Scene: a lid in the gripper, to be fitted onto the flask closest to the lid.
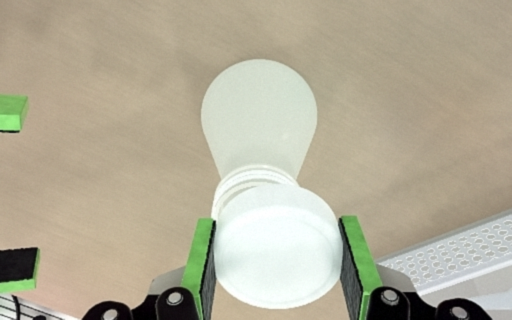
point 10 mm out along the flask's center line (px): [258, 234]
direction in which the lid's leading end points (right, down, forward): [0.02, -0.46, 0.89]
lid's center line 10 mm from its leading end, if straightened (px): [277, 249]
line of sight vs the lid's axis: 39 degrees
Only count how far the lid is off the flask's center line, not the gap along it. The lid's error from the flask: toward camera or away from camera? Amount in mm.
Toward camera, 6.1 mm.
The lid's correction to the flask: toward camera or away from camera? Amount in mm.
Away from camera, 6.1 mm.
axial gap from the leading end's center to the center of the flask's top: 18.6 mm
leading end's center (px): [276, 234]
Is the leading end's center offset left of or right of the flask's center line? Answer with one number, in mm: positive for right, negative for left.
+8.1
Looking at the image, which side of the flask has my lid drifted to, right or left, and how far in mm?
Right, 8.1 mm
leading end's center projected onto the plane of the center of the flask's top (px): [275, 211]
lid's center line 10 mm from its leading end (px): [277, 249]
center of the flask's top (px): [258, 221]
